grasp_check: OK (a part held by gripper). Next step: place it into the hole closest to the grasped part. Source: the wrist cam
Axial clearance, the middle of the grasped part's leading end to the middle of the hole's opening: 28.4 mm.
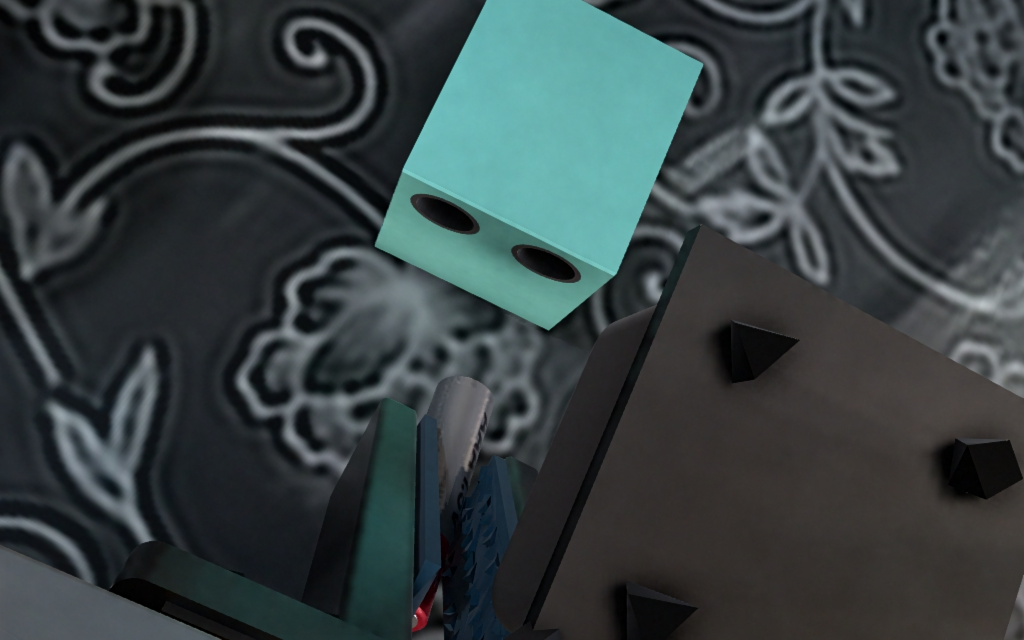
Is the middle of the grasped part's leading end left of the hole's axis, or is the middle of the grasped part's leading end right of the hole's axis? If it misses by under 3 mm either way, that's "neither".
left

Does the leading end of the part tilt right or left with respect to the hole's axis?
left

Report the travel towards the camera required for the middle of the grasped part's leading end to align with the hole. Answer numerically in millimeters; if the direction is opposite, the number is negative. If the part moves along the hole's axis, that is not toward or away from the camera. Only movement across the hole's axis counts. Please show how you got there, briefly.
Leading end at (466, 393), hole at (545, 264)
Gap along the axis ≈ 28.4 mm
Pushed straight in, it lands at (529, 251)
Its miss has a component of 4.9 px towards the camera
Scale that way ≈ 1.96 px/mm
Offset = 4.9 / 1.96 = 2.5 mm
Final answer: -2.5

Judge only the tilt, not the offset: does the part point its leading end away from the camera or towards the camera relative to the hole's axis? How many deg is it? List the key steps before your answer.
If it were straight, the part would be seen about 77° from end-on
It's seen about 51° from end-on
Its back end leans 77 - 51 = 26° towards the camera, so its leading end points away from the camera
Final answer: away, 26 deg

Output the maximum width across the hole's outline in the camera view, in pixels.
63 px

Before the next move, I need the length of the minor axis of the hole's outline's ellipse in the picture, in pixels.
22 px

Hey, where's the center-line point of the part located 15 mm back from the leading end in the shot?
(443, 462)

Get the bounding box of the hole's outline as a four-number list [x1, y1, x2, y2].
[517, 247, 574, 279]

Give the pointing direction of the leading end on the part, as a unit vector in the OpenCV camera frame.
[0.22, -0.69, 0.69]

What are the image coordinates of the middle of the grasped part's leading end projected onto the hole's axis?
(484, 405)

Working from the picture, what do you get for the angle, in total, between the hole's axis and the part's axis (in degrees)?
27 deg
